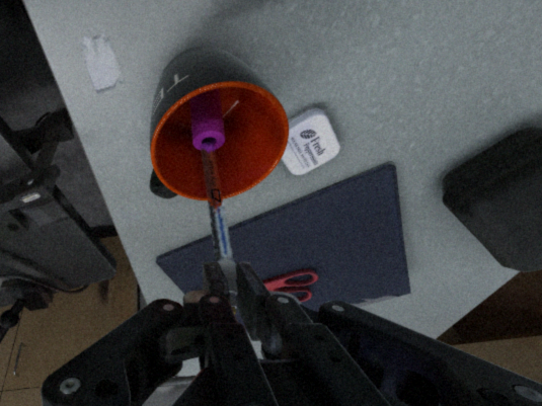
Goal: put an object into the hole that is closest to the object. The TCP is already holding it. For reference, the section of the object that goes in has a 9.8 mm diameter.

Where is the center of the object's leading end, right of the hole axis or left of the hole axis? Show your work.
Leading end at (207, 146), hole at (208, 141)
Gap along the axis ≈ 2.3 mm
Pushed straight in, it lands at (206, 143)
Its miss has a component of 2.3 px left
Scale that way ≈ 1.39 px/mm
Offset = 2.3 / 1.39 = 1.7 mm
=> left

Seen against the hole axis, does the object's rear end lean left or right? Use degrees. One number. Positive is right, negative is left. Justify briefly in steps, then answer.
Leading end at (207, 146)
50 mm back along its center line: (214, 197)
If it were straight, that would be at (212, 208)
The difference has a component of 3.1 px right
At about 1.55 px/mm, that's 3.1 / 1.55 = 2.0 mm
Its rear end leans asin(2.0 / 50) = 2° that way, so its leading end points left
=> 2

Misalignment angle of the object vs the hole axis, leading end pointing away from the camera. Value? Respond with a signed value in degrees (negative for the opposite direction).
14

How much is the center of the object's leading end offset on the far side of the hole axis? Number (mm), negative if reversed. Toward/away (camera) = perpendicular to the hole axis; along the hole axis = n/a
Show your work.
Leading end at (207, 146), hole at (208, 141)
Gap along the axis ≈ 2.3 mm
Pushed straight in, it lands at (206, 143)
Its miss has a component of 1.9 px away from the camera
Scale that way ≈ 0.82 px/mm
Offset = 1.9 / 0.82 = 2.3 mm
=> 2.3

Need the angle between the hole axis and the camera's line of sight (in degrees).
54°

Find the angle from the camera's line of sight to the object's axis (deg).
40°

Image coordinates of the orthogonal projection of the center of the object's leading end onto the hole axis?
(209, 144)

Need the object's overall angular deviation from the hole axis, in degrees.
15°
